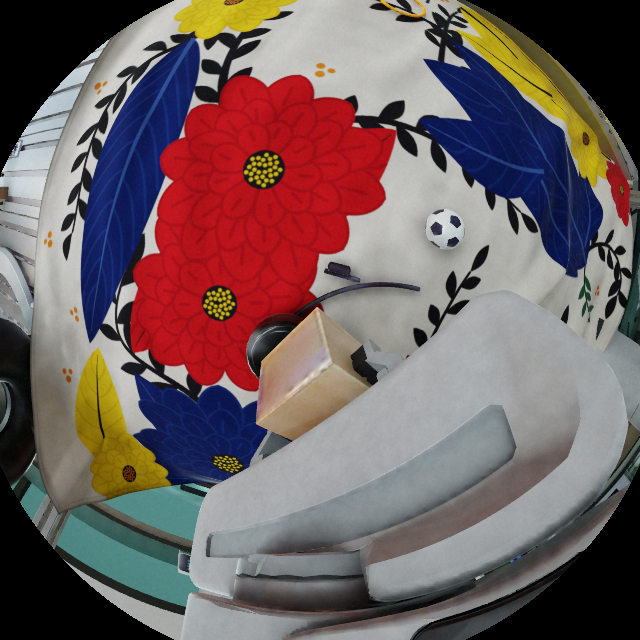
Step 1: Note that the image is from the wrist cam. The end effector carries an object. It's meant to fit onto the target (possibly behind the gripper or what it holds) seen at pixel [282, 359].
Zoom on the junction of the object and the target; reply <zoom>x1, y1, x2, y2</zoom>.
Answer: <zoom>250, 250, 470, 470</zoom>
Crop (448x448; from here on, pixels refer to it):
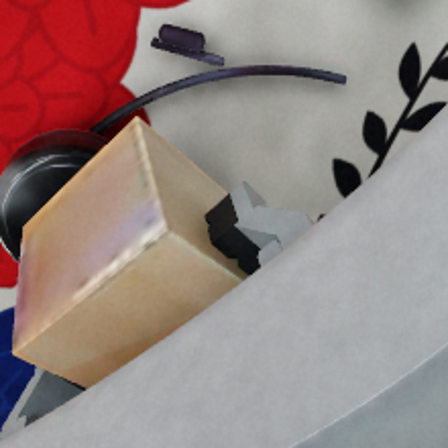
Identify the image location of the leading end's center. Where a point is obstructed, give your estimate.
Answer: (137, 218)
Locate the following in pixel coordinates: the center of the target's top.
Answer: (67, 222)
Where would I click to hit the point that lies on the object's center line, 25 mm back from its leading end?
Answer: (146, 265)
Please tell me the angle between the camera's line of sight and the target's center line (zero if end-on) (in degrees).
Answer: 30°
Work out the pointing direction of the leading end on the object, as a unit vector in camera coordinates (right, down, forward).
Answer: [-0.13, -0.48, 0.87]
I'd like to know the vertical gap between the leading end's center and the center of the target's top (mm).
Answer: 11.7 mm
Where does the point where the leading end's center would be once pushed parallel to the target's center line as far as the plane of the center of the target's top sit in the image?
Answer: (134, 203)
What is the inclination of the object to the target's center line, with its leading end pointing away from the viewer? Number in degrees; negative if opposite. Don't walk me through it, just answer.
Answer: -8
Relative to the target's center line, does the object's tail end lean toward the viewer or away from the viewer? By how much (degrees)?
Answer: away, 8°
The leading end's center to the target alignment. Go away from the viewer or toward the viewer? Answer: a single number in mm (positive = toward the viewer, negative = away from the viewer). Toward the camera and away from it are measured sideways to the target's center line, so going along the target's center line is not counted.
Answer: -7.3
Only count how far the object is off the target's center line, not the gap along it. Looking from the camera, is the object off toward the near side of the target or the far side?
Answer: Near side
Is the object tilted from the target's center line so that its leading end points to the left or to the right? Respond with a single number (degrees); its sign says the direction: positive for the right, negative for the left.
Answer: -2
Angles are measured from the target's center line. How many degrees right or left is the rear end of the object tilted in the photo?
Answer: 2° right.
